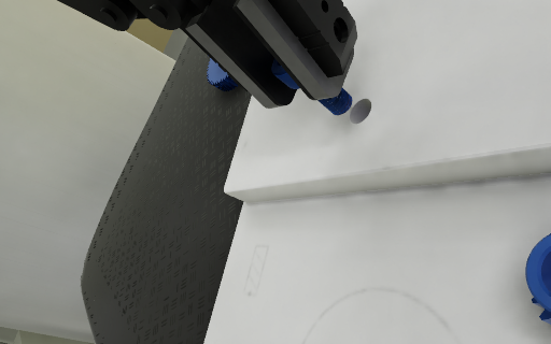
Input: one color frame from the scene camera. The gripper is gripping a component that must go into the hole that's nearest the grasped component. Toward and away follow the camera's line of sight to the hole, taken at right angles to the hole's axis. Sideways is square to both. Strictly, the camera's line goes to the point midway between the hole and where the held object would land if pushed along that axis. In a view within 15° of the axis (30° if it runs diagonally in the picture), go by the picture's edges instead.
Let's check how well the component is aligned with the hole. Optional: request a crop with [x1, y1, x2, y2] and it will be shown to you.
[280, 40, 390, 150]
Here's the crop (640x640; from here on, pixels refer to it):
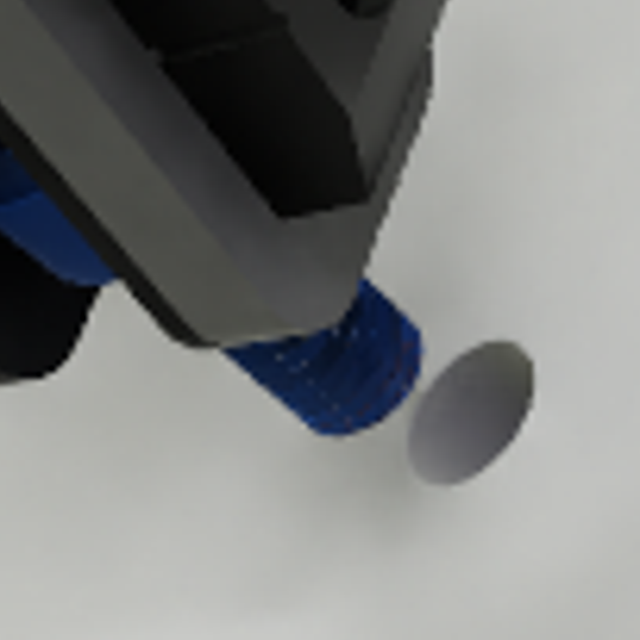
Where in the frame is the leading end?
(365, 378)
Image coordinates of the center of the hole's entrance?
(467, 412)
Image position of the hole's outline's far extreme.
(427, 385)
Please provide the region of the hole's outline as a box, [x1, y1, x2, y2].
[405, 341, 532, 485]
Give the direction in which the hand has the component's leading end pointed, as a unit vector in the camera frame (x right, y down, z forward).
[0.67, 0.40, 0.63]
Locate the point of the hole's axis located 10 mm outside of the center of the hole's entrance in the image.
(346, 328)
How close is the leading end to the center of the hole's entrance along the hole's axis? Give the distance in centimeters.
0.43 cm
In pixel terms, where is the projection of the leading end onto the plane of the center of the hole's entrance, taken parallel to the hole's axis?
(415, 412)
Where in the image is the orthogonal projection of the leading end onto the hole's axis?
(416, 377)
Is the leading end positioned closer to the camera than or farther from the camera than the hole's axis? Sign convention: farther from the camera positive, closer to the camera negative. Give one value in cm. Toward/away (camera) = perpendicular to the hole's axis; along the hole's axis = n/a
0.40
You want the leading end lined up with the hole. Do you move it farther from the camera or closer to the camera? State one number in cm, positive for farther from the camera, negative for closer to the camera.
-0.40
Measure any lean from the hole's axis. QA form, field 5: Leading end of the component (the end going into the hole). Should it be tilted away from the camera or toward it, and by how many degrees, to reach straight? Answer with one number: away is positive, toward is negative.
-6°
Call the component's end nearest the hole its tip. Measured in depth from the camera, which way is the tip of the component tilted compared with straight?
Away from the camera
